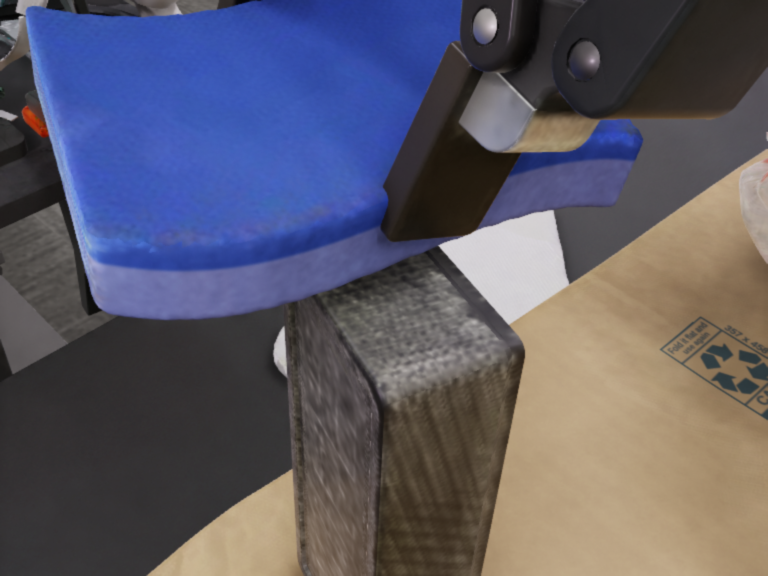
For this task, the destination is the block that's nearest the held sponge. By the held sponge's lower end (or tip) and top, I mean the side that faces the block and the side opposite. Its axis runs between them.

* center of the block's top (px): (395, 288)
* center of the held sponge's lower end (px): (334, 156)
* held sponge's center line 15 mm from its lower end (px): (343, 98)
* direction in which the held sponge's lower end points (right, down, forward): [-0.17, 0.68, 0.71]
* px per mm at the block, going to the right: 5.0
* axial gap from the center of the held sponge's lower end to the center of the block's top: 11.9 mm
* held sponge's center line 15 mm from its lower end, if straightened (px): (334, 94)
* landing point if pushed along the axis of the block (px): (334, 202)

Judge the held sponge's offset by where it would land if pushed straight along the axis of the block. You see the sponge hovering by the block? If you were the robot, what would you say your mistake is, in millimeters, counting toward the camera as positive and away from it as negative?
-28.3 mm

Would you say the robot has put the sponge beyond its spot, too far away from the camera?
Yes

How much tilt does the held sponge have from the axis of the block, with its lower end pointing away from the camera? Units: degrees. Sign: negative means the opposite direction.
5

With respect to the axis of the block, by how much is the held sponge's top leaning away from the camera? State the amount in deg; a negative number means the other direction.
-5

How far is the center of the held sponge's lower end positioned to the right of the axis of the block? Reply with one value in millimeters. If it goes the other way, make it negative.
-13.4

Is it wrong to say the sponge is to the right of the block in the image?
Yes
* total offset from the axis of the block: 31.3 mm
